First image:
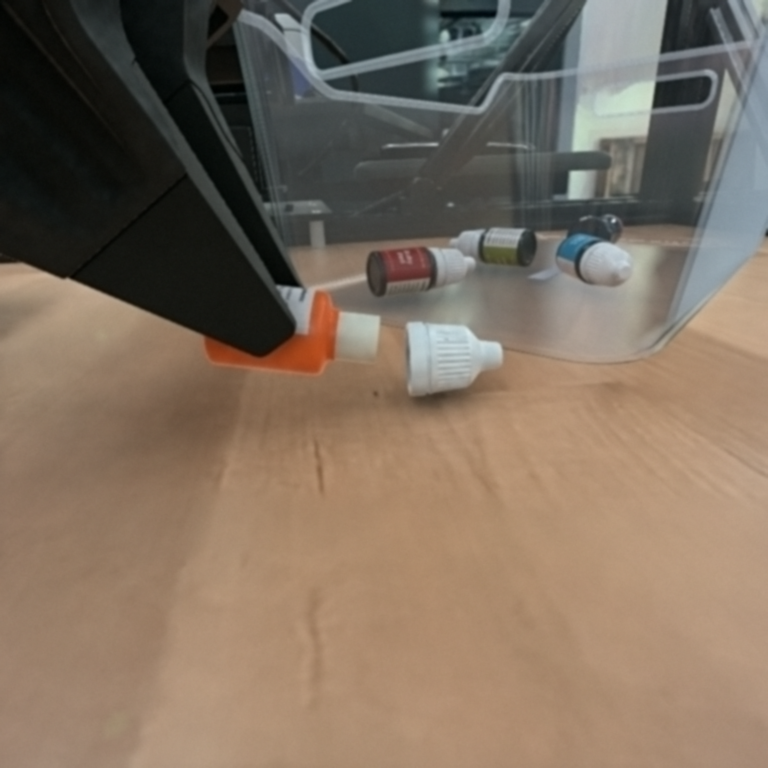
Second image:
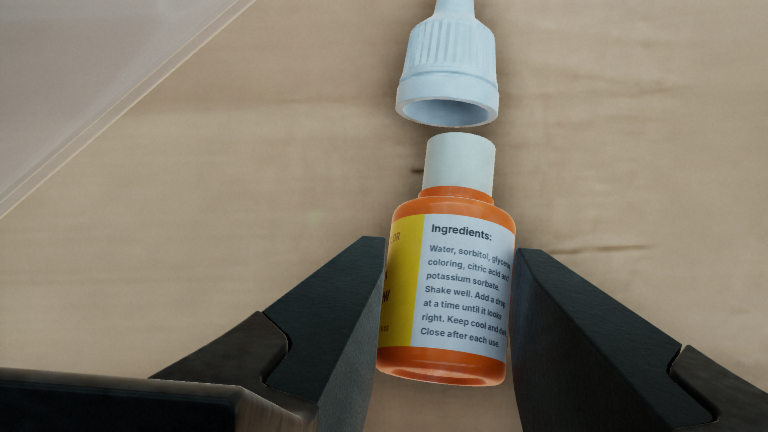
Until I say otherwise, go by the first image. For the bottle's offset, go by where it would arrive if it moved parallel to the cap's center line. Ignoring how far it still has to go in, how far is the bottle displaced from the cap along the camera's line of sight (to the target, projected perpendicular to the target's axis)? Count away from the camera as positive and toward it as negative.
-4.3 mm

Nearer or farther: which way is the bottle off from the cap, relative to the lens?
Nearer

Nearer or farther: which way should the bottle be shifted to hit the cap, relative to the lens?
Farther

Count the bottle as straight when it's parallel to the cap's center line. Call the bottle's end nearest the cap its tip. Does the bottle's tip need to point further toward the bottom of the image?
No

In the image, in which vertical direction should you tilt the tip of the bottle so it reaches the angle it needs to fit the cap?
Up

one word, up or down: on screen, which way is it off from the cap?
up

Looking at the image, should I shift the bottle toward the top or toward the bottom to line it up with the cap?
Shift it toward the bottom of the image.
